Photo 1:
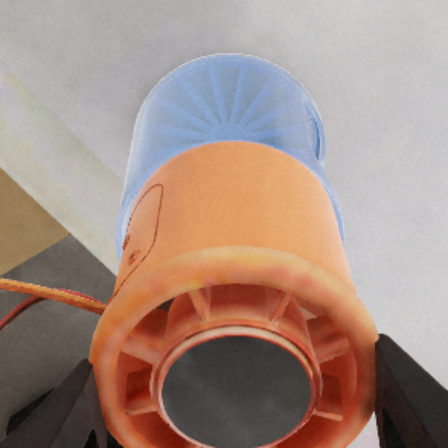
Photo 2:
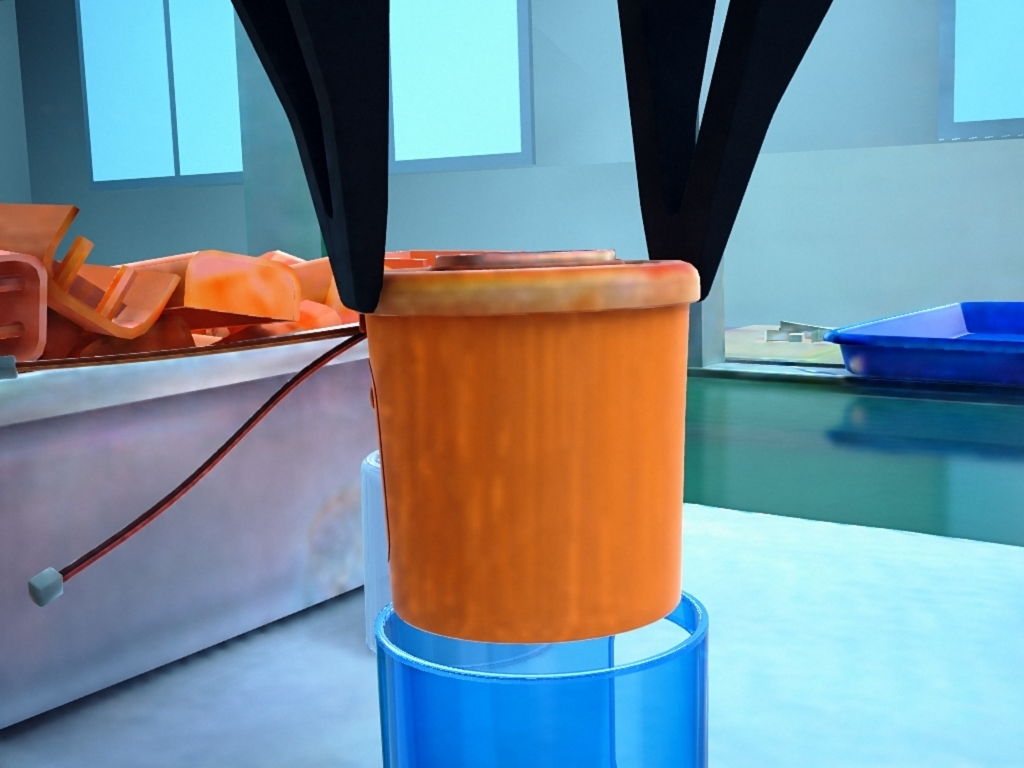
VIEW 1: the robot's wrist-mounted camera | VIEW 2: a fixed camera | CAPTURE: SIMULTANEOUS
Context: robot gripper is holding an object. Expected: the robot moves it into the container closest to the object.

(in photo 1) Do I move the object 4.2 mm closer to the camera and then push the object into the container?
No. That move goes the wrong way. Shift the object 4.2 mm farther from the camera. Then guide it straight in.
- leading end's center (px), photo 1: (232, 233)
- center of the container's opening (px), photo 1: (230, 243)
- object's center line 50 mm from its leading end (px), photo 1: (235, 365)
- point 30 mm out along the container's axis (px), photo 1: (231, 319)
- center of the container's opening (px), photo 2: (540, 615)
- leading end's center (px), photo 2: (536, 598)
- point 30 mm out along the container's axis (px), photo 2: (535, 440)
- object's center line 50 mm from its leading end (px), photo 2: (526, 307)
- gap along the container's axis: 1.7 mm
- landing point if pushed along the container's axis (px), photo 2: (536, 607)
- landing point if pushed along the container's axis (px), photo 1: (232, 229)
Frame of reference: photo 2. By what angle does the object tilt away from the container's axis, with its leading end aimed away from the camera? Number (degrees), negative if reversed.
-1
